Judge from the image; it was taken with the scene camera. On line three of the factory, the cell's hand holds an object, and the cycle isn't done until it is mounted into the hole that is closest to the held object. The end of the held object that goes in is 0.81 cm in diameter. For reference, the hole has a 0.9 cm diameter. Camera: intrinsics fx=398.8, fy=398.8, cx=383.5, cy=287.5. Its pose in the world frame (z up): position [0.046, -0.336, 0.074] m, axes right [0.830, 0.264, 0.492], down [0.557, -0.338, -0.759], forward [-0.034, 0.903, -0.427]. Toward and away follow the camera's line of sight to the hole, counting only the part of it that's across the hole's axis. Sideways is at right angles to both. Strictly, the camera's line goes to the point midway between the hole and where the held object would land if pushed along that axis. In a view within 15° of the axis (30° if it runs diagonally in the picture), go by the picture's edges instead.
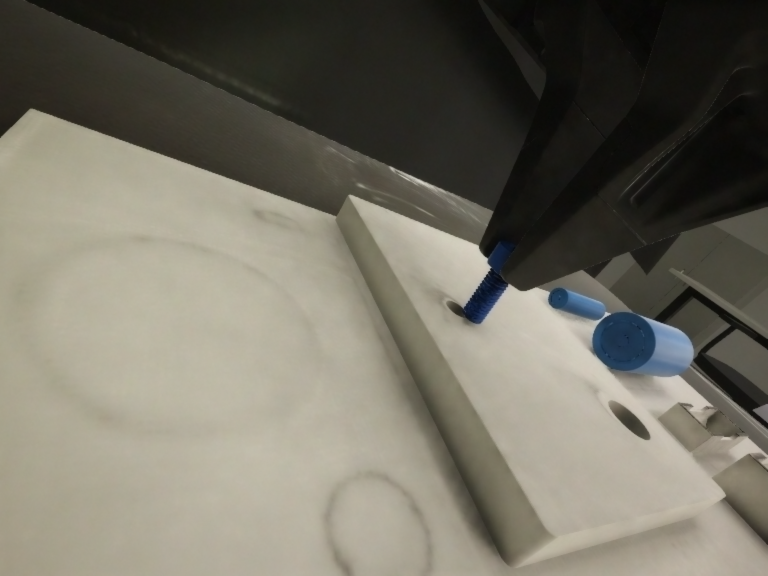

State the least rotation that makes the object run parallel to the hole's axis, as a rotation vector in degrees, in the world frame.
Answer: [-1, 4, 0]
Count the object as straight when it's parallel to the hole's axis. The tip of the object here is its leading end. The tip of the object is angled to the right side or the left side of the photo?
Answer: It is angled to the right side.
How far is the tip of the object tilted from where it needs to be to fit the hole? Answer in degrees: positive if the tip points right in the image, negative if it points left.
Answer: +3°
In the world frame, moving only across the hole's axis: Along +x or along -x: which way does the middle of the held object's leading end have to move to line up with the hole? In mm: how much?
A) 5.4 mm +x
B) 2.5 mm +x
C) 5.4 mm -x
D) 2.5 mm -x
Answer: C
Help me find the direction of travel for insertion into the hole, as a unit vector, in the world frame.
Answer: [0.00, 0.00, -1.00]
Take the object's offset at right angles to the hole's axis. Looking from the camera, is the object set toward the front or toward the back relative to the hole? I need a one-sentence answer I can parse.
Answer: It is set toward the front.
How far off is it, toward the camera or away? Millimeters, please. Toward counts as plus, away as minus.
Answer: +1.6 mm
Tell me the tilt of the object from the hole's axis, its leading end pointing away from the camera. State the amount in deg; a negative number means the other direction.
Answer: 2
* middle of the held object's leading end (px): [471, 316]
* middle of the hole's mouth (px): [457, 308]
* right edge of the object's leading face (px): [481, 323]
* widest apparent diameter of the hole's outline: 25 px
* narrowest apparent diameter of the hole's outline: 9 px
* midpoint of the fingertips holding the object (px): [502, 273]
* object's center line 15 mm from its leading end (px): [495, 283]
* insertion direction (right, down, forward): [-0.49, 0.76, 0.43]
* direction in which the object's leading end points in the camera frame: [-0.43, 0.78, 0.45]
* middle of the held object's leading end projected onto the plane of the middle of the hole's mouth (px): [469, 320]
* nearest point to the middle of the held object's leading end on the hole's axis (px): [459, 305]
